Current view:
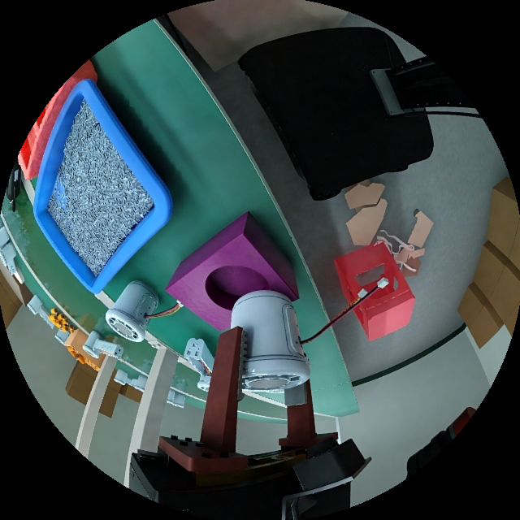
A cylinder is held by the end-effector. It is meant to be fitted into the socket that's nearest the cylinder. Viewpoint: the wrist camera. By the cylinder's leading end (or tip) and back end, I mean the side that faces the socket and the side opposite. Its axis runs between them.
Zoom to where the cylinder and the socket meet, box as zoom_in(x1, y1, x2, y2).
zoom_in(150, 200, 330, 380)
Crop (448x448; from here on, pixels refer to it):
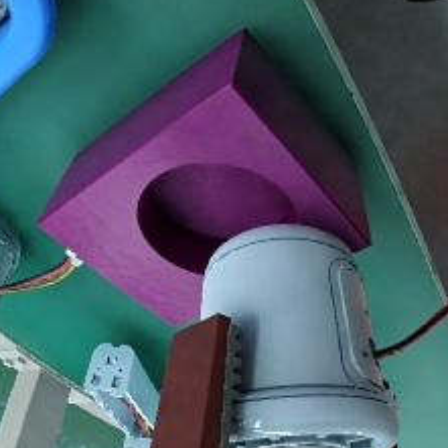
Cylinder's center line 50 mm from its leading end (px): [290, 411]
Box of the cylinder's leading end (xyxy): [209, 221, 352, 307]
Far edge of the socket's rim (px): [216, 277]
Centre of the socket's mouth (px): [216, 227]
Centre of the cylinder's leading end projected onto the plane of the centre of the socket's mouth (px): [281, 260]

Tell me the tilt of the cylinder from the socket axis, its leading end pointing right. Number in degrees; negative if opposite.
-4

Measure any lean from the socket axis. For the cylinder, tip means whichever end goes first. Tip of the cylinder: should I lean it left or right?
Right.

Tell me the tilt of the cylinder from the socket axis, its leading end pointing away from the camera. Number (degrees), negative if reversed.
-2

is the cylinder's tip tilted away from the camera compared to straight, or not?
no
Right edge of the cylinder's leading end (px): [350, 270]
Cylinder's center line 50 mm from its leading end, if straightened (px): [278, 409]
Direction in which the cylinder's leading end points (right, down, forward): [-0.04, -0.61, 0.79]
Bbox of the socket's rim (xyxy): [136, 162, 299, 277]
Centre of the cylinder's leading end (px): [281, 269]

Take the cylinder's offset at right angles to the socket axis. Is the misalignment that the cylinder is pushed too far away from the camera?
Yes

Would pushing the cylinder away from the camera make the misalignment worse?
Yes
